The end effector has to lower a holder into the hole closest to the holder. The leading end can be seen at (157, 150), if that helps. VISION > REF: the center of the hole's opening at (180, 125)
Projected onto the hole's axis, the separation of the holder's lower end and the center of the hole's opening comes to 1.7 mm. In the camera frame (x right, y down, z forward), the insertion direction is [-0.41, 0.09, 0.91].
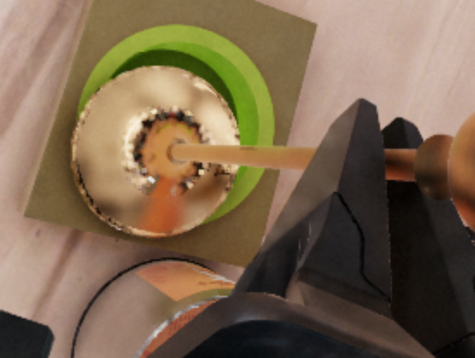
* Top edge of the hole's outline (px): (181, 41)
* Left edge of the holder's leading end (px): (70, 150)
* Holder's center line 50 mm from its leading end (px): (194, 152)
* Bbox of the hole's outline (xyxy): [94, 42, 258, 210]
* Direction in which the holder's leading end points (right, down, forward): [-0.42, 0.08, 0.90]
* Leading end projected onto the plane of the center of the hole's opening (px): (156, 150)
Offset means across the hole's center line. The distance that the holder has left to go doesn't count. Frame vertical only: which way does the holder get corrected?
Toward the top
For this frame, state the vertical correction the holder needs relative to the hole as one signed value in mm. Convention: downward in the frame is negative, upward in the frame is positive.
+10.2 mm
